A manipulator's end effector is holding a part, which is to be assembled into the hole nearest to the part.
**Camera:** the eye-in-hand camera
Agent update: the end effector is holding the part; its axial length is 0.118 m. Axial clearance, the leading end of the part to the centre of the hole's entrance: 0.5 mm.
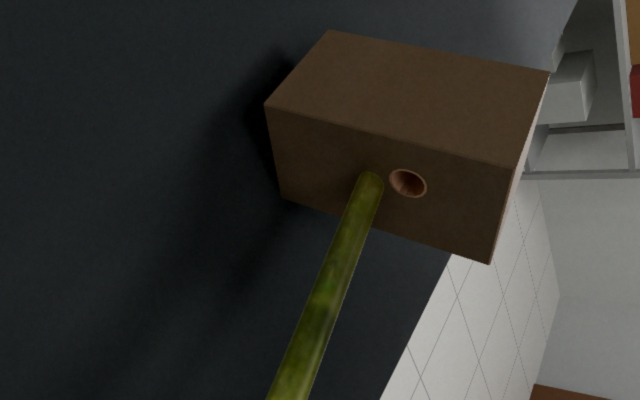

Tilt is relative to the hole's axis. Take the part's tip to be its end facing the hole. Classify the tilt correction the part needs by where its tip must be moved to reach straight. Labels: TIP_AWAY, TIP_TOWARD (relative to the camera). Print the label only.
TIP_TOWARD
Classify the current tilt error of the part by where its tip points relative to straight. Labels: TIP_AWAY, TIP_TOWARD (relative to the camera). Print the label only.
TIP_AWAY
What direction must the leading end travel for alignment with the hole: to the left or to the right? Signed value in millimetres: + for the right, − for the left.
8.3
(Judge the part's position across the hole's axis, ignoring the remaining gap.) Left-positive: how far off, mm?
8.3 mm
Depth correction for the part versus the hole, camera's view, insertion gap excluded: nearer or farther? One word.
nearer
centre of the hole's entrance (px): (407, 183)
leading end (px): (372, 180)
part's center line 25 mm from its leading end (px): (340, 252)
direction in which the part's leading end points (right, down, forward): [0.36, -0.69, 0.63]
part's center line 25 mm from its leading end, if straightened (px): (330, 251)
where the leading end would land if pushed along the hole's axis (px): (373, 179)
